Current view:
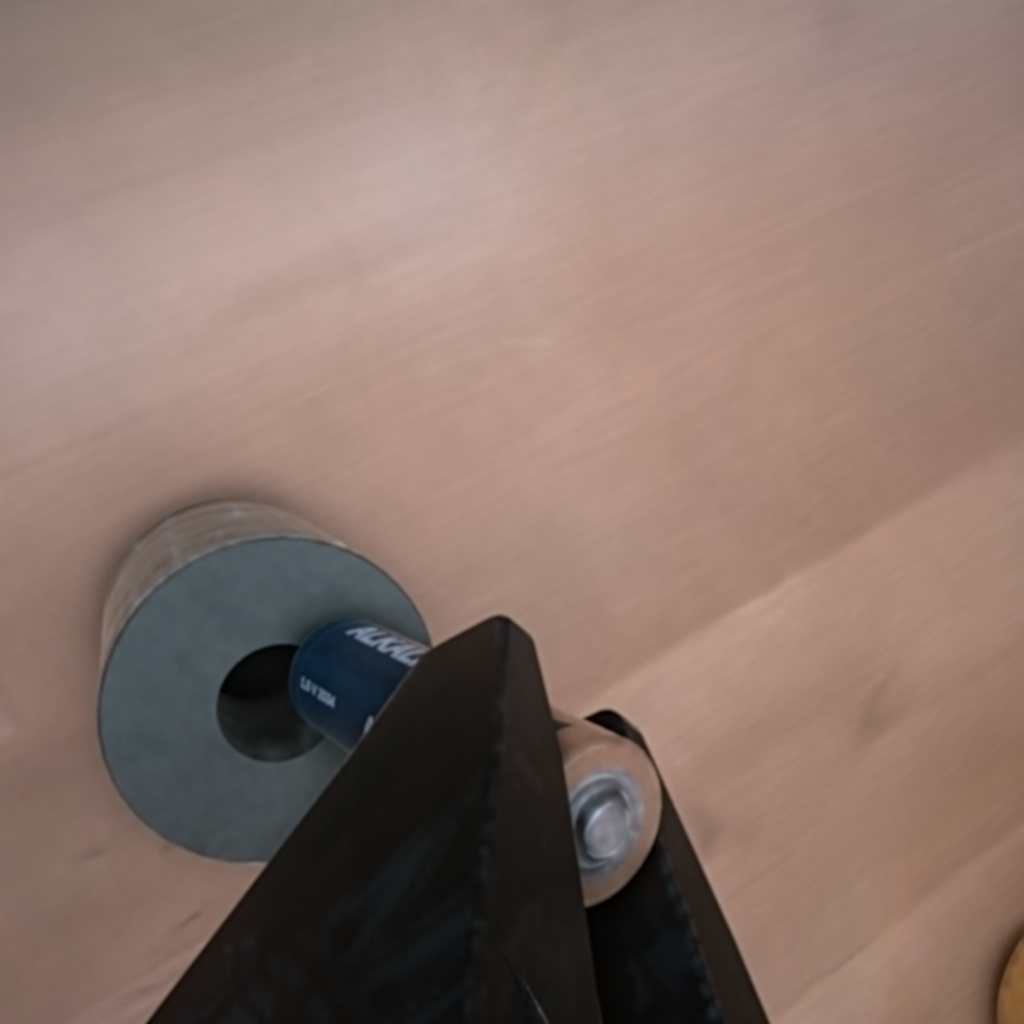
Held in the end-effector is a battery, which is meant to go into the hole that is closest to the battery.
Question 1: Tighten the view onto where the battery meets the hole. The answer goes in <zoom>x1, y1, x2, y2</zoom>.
<zoom>180, 510, 530, 860</zoom>
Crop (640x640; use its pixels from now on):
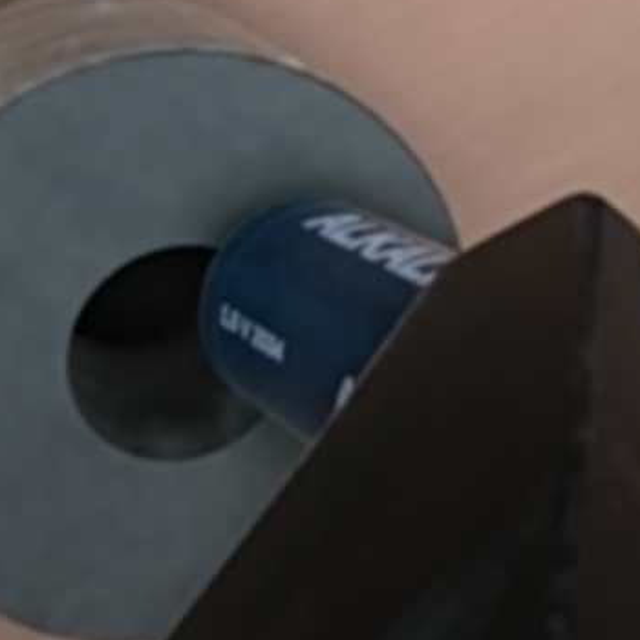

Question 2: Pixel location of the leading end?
[297, 298]

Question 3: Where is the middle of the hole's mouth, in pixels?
[181, 353]

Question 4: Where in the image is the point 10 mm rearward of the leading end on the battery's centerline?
[365, 338]

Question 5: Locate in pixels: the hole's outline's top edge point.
[178, 244]

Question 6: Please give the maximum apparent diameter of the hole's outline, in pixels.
233

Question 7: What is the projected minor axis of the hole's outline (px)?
209

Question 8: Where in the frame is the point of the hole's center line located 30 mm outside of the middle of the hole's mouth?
[271, 520]

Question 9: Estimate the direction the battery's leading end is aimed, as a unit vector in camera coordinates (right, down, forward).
[-0.57, -0.11, 0.82]

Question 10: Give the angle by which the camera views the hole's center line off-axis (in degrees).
19

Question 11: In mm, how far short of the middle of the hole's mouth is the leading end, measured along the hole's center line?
4 mm

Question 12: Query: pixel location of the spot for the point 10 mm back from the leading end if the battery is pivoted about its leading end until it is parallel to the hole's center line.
[332, 340]

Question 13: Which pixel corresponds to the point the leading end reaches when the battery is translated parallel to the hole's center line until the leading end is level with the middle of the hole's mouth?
[286, 285]

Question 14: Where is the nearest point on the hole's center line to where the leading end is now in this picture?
[190, 369]

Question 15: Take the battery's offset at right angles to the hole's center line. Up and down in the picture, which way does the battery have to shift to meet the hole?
Down

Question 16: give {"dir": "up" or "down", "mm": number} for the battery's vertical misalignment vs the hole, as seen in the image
{"dir": "up", "mm": 4}

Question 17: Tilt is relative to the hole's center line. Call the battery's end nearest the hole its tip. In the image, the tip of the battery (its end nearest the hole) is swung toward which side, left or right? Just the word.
left

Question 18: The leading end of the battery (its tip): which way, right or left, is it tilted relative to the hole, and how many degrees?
Left, 12°

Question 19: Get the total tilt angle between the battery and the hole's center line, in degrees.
12
